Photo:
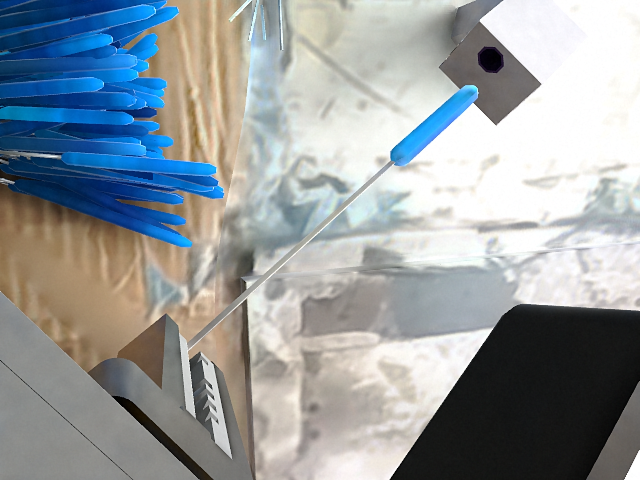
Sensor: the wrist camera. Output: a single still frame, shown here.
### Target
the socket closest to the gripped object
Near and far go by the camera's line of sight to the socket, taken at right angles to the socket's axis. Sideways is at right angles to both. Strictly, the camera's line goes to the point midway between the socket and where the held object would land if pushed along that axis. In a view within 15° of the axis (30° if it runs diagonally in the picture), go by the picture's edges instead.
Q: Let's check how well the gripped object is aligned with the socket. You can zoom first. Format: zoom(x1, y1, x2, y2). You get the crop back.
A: zoom(350, 0, 550, 200)
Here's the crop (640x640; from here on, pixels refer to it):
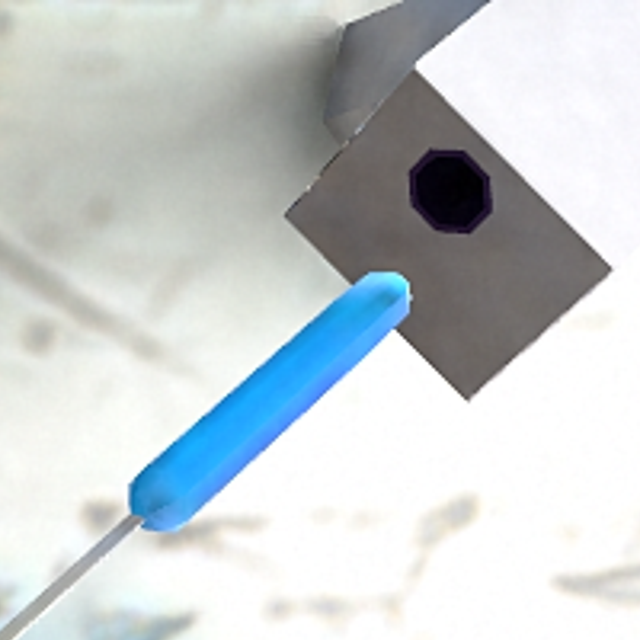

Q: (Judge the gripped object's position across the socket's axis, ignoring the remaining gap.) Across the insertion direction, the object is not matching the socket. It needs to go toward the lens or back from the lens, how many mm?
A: Back from the lens, 11 mm.

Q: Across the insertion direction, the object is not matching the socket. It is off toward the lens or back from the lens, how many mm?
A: Toward the lens, 11 mm.

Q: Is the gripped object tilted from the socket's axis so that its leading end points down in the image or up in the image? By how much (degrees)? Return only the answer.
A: Down, 0.7°

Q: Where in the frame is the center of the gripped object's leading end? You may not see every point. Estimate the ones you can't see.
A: (395, 287)

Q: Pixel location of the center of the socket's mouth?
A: (449, 191)

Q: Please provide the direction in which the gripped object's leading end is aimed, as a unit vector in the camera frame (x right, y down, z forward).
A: [0.61, -0.56, 0.56]

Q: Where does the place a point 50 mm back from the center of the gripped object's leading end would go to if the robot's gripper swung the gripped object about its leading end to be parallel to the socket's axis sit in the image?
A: (107, 557)

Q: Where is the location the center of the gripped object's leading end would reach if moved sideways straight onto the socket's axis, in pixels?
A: (306, 322)

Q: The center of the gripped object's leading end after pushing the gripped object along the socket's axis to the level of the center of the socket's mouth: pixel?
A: (538, 154)
